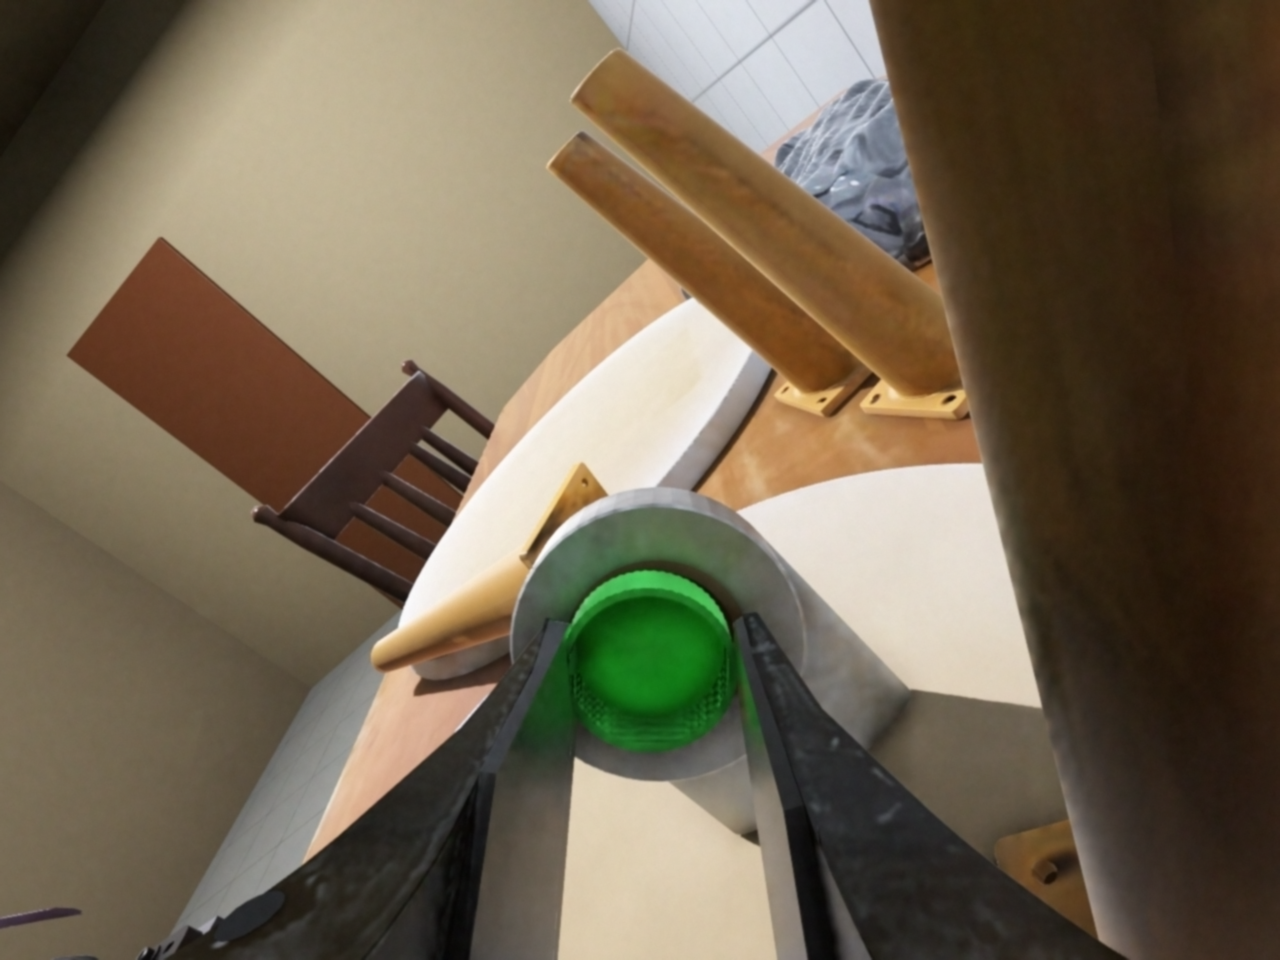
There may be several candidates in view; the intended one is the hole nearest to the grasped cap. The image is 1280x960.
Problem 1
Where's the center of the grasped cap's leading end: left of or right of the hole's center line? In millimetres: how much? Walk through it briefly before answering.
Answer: Leading end at (649, 644), hole at (657, 649)
Gap along the axis ≈ 3.3 mm
Pushed straight in, it lands at (649, 637)
Its miss has a component of 7.9 px left
Scale that way ≈ 4.8 px/mm
Offset = 7.9 / 4.8 = 1.6 mm
Answer: Left, 1.6 mm
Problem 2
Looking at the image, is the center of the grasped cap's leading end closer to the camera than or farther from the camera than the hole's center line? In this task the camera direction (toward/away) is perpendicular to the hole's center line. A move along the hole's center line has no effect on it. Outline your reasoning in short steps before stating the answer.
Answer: Leading end at (649, 644), hole at (657, 649)
Gap along the axis ≈ 3.3 mm
Pushed straight in, it lands at (649, 637)
Its miss has a component of 11.3 px closer to the camera
Scale that way ≈ 4.51 px/mm
Offset = 11.3 / 4.51 = 2.5 mm
Answer: Closer
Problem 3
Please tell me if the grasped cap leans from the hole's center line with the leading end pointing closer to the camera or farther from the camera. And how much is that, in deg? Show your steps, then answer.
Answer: If it were straight, the grasped cap would be seen about 24° from end-on
It's seen about 25° from end-on
Its rear end leans 25 - 24 = 1° farther from the camera, so its leading end points closer to the camera
Answer: Closer, 1 degree
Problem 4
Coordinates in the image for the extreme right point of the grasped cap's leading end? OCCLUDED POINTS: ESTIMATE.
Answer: (729, 645)
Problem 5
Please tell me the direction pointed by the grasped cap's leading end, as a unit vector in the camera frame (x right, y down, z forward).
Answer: [0.02, -0.20, 0.98]
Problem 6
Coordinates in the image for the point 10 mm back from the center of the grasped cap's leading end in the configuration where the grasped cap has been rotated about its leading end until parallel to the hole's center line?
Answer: (648, 666)
